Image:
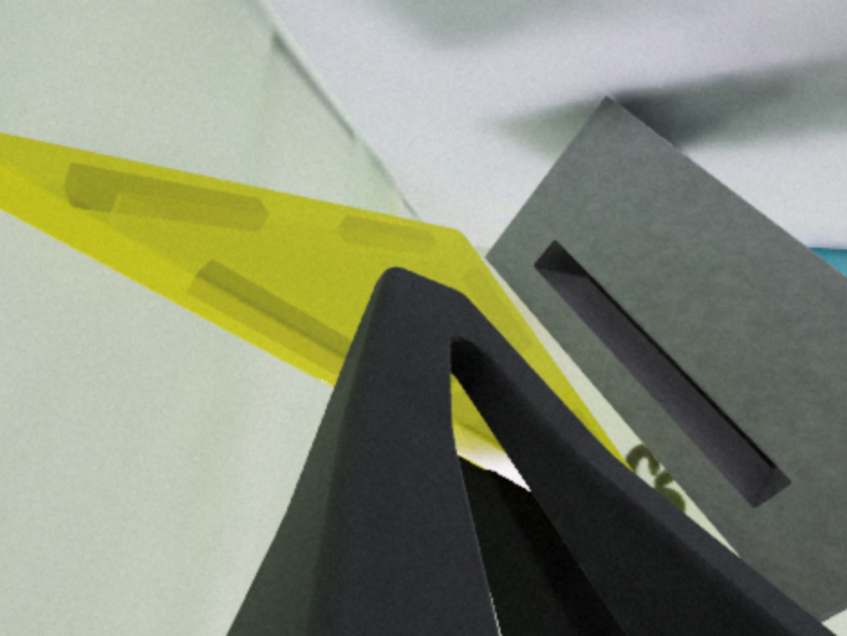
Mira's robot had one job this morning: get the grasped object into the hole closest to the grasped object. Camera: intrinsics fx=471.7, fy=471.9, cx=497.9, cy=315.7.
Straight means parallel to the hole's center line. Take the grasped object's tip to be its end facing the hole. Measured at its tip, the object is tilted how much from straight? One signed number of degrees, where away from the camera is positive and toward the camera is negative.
+2°
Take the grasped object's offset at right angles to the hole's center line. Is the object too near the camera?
No
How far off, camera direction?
8.1 mm too far from the camera.
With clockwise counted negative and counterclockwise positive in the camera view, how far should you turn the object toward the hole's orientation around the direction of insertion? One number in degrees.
+6°
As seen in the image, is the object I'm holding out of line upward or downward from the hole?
downward
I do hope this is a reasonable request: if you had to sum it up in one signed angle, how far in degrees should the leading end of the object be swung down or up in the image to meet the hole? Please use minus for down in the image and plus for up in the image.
-3°
